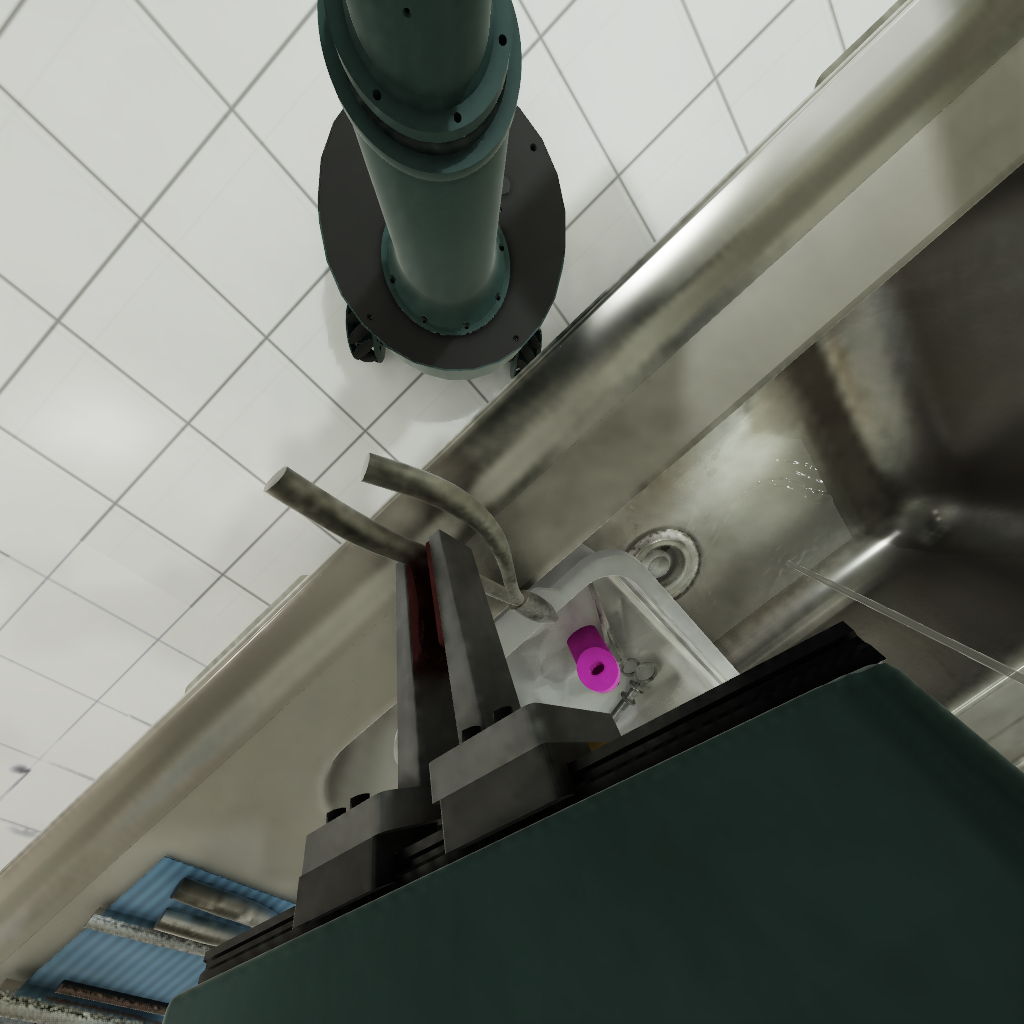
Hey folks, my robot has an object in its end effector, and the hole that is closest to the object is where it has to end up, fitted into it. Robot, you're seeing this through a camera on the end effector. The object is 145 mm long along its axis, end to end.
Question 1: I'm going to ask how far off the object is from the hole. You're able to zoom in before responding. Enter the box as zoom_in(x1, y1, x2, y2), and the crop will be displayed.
zoom_in(490, 560, 620, 690)
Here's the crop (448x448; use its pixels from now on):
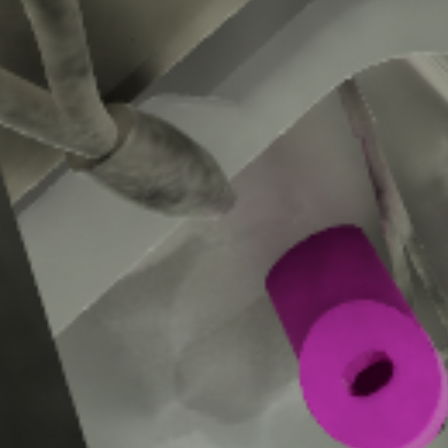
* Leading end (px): (219, 202)
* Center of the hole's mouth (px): (367, 373)
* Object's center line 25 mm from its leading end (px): (134, 156)
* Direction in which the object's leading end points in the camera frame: [0.58, 0.49, 0.65]
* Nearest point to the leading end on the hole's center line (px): (219, 241)
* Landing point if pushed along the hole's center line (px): (365, 347)

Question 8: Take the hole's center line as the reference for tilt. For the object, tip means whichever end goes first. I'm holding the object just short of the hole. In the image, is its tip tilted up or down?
Down

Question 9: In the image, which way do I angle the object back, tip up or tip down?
Tip up

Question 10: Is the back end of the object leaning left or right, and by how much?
Left, 13.6°

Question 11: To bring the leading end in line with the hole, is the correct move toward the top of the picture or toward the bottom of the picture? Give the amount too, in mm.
6 mm down

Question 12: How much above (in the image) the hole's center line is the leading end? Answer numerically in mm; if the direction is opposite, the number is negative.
+6
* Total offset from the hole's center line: 6 mm
